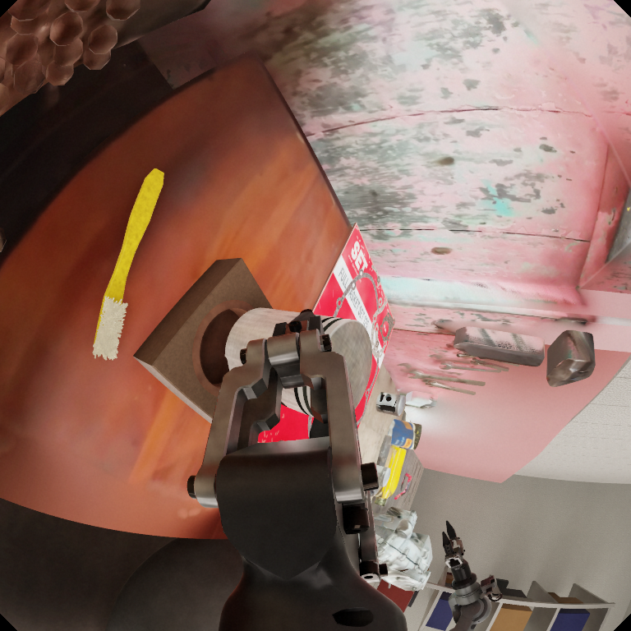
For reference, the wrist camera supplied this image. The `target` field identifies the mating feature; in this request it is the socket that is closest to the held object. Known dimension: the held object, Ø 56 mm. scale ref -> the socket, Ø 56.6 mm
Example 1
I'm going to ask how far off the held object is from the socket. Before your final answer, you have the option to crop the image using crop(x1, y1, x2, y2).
crop(200, 180, 470, 450)
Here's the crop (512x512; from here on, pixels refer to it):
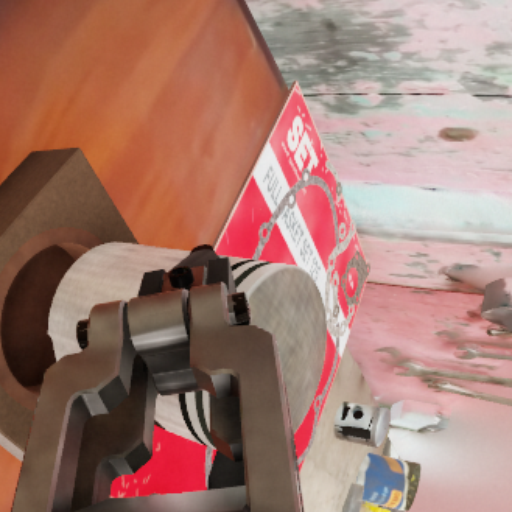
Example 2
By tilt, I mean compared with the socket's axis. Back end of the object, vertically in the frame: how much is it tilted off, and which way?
3°, down
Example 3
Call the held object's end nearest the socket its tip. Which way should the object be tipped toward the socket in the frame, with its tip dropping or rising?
dropping
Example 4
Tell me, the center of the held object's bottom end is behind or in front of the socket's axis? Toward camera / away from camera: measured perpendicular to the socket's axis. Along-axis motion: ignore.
Behind
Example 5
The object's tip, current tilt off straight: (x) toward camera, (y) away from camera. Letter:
y
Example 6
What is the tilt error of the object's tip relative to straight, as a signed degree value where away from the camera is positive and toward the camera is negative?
+4°
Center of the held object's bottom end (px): [113, 321]
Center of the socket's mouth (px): [64, 321]
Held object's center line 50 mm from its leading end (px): [225, 351]
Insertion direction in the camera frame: [-0.83, -0.08, 0.56]
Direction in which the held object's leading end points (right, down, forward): [-0.78, -0.10, 0.61]
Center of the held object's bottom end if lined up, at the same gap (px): [94, 328]
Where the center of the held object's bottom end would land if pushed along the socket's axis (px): [83, 314]
